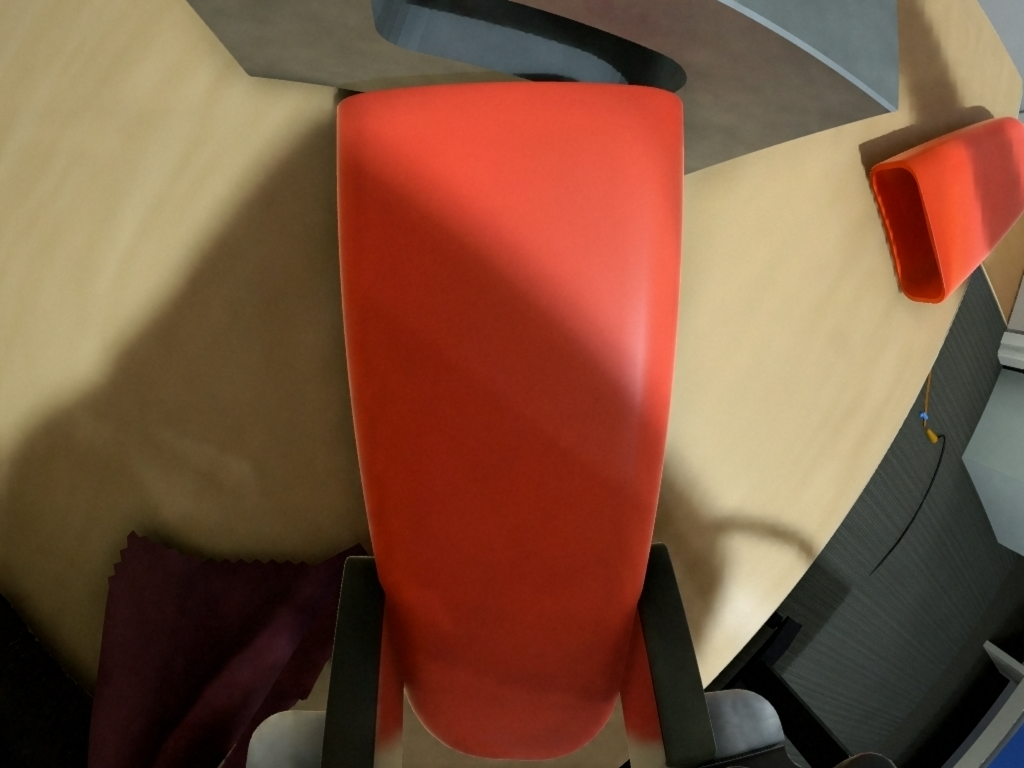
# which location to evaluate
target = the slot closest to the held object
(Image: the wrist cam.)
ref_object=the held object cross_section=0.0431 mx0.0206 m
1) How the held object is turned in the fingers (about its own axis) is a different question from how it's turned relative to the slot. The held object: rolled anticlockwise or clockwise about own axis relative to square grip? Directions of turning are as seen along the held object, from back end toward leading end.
Anticlockwise
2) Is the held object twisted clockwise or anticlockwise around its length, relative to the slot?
Anticlockwise
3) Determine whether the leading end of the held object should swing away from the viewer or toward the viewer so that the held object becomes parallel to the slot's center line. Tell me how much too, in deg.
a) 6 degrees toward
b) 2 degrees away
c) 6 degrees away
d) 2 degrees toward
c
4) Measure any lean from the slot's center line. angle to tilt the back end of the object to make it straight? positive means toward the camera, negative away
+6°
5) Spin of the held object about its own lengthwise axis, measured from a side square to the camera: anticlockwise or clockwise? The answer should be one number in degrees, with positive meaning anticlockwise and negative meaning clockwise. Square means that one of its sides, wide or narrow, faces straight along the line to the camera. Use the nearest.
+3
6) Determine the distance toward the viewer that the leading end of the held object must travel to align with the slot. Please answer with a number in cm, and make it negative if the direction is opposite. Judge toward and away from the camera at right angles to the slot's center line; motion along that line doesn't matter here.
-0.34
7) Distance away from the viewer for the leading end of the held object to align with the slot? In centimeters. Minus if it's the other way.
+0.34
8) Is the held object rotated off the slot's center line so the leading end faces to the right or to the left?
Left
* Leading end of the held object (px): (509,104)
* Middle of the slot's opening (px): (525,46)
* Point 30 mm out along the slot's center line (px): (473,242)
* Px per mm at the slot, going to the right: 7.1
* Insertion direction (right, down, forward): [0.23, -0.96, -0.15]
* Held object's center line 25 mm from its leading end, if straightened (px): (462,286)
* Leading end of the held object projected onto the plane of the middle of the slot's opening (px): (528,35)
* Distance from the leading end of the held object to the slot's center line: 0.34 cm
